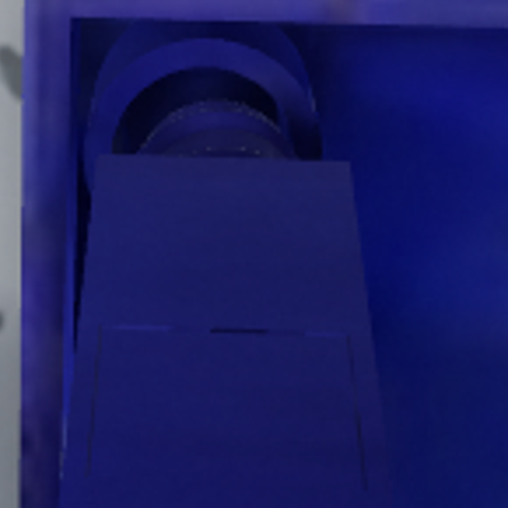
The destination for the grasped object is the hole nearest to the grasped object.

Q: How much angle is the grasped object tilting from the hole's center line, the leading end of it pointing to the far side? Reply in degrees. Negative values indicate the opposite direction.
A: -11
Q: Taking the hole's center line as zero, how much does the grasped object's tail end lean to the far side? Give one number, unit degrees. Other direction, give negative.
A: +11
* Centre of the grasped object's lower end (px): [215, 167]
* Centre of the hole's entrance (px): [201, 157]
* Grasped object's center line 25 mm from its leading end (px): [215, 264]
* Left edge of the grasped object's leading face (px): [138, 170]
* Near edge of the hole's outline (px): [199, 66]
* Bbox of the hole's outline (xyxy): [110, 66, 294, 244]
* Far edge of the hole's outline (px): [204, 244]
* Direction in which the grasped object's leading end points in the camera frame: [0.09, -0.61, 0.79]
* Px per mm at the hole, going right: 7.3
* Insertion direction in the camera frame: [0.10, -0.45, 0.89]
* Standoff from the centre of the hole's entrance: 4.8 mm
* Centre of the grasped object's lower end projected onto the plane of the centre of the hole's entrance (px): [215, 157]
